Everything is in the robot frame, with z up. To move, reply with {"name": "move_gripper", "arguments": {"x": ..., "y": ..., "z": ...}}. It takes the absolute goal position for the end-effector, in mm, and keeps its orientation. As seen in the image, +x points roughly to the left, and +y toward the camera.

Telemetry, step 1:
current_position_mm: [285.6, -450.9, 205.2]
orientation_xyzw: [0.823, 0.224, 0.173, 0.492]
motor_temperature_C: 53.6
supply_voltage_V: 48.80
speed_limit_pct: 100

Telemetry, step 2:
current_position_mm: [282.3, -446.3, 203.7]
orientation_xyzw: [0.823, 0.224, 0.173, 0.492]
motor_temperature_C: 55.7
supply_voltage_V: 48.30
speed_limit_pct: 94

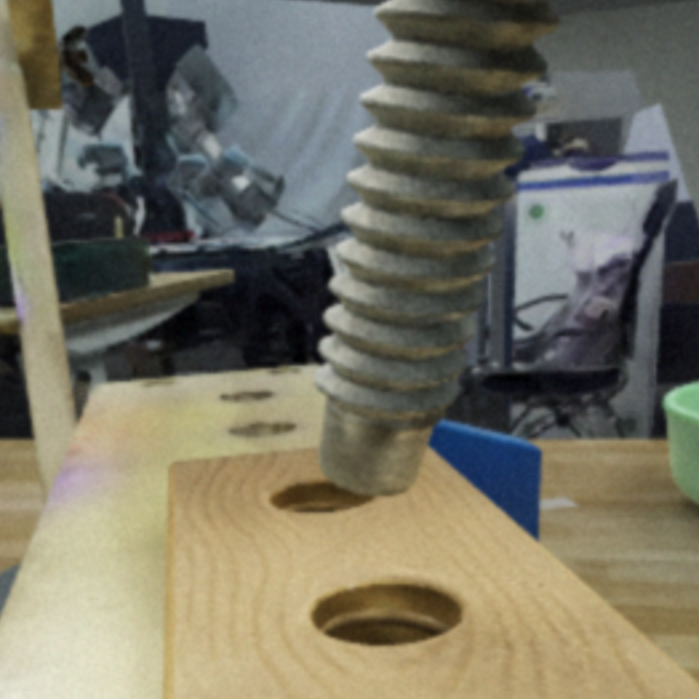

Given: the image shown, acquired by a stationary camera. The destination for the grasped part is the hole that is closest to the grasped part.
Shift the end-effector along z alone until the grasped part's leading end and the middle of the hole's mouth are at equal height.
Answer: {"name": "move_gripper", "arguments": {"x": 282.3, "y": -446.3, "z": 190.5}}
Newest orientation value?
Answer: [0.823, 0.224, 0.173, 0.492]
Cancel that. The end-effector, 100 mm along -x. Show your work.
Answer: Now at [282.3, -446.3, 203.7]
Move by [-100.0, 0.0, 0.0]
x: 282.3 - 100.0 = 182.3
y: -446.3 + 0.0 = -446.3
z: 203.7 + 0.0 = 203.7
Answer: {"name": "move_gripper", "arguments": {"x": 182.3, "y": -446.3, "z": 203.7}}
